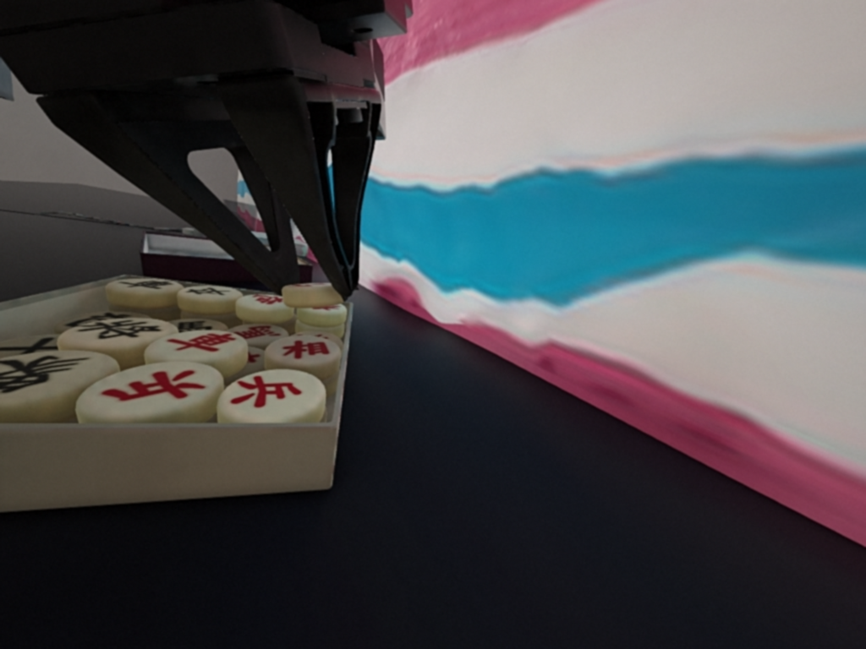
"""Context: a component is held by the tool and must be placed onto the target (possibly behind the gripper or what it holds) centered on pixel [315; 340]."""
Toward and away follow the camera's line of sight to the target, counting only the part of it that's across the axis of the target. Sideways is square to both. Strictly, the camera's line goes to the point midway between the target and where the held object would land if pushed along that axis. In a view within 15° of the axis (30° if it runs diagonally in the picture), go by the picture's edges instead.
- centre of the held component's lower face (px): (316, 304)
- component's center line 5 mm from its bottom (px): (315, 293)
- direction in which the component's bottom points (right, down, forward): [0.01, 0.97, 0.22]
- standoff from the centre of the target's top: 18.6 mm
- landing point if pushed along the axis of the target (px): (313, 340)
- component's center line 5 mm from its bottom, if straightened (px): (316, 294)
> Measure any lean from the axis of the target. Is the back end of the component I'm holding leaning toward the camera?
No.
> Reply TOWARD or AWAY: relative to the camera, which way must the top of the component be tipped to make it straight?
TOWARD
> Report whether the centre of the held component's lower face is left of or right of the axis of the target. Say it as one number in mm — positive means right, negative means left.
-0.6
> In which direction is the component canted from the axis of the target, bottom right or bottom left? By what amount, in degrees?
right, 9 degrees
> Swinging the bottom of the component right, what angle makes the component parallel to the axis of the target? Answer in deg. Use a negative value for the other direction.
-9
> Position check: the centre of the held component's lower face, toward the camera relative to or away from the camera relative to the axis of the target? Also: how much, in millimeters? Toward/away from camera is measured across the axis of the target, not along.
toward, 0.4 mm
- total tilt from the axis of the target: 13 degrees
